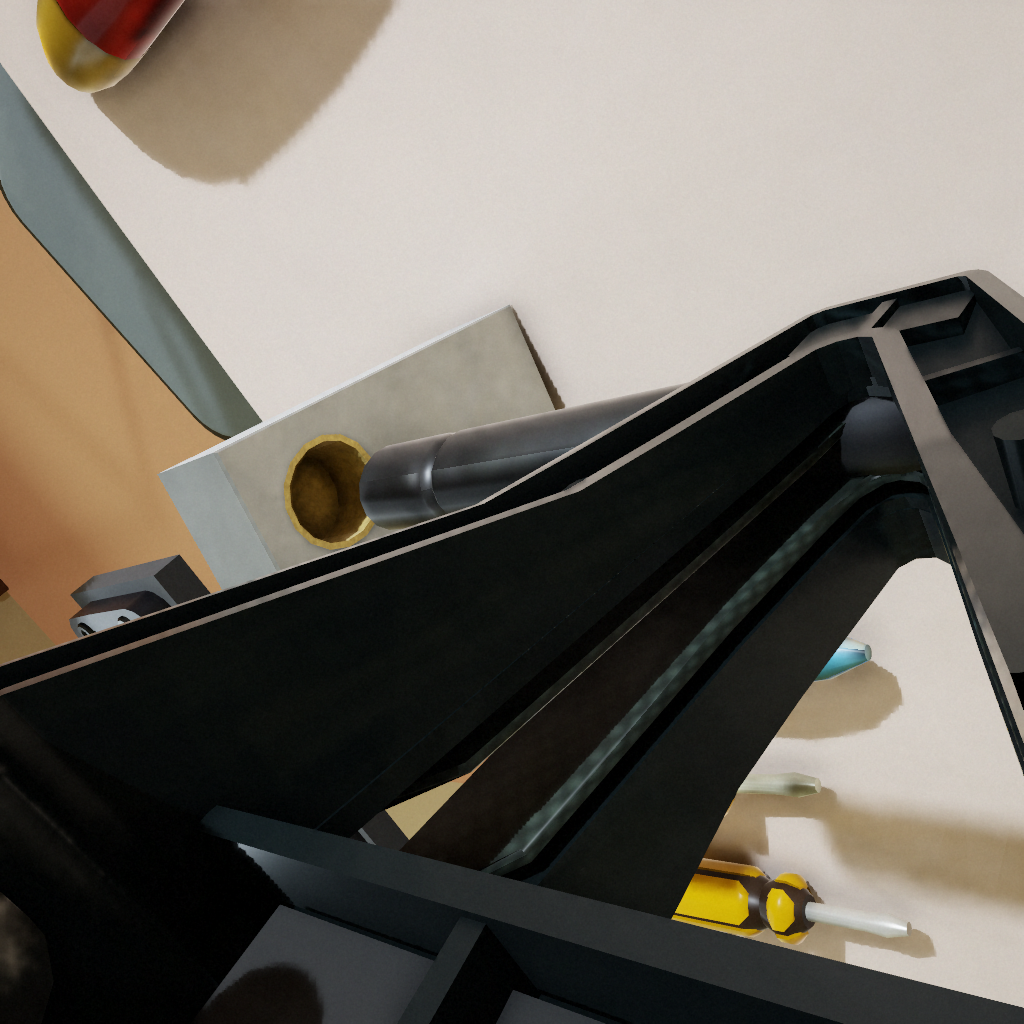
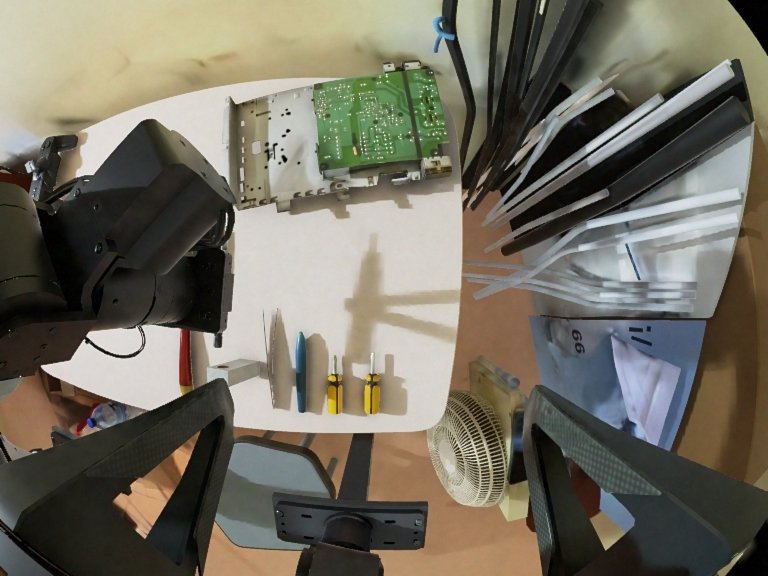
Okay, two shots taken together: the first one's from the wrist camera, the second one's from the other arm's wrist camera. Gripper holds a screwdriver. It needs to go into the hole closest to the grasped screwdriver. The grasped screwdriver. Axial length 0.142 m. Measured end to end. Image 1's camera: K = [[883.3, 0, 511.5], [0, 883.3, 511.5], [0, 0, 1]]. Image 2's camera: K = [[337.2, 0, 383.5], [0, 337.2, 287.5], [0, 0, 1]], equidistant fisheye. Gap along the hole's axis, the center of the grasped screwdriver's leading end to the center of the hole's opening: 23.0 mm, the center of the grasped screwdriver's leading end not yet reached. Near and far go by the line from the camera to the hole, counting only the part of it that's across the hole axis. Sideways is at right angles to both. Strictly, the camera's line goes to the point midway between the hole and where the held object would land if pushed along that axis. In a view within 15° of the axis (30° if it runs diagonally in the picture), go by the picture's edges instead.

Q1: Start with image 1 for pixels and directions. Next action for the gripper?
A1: Tilt the screwdriver's back end 4° up in the image, pivoting on its leading end. Move the screwdriver 8.6 mm away from the camera. Then push it straight in.
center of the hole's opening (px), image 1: (335, 491)
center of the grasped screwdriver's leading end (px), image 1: (389, 488)
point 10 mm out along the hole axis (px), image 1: (375, 480)
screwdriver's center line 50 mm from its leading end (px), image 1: (758, 432)
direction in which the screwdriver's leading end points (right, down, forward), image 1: [-0.72, 0.08, 0.69]
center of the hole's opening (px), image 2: (223, 366)
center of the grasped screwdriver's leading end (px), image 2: (217, 347)
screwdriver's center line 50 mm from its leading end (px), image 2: (219, 301)
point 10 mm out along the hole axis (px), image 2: (223, 358)
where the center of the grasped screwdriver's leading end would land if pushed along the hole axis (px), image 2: (218, 368)
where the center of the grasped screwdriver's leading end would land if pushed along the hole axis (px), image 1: (289, 514)

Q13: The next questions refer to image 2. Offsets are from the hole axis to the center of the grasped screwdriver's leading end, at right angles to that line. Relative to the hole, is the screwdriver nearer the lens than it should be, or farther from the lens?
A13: Nearer
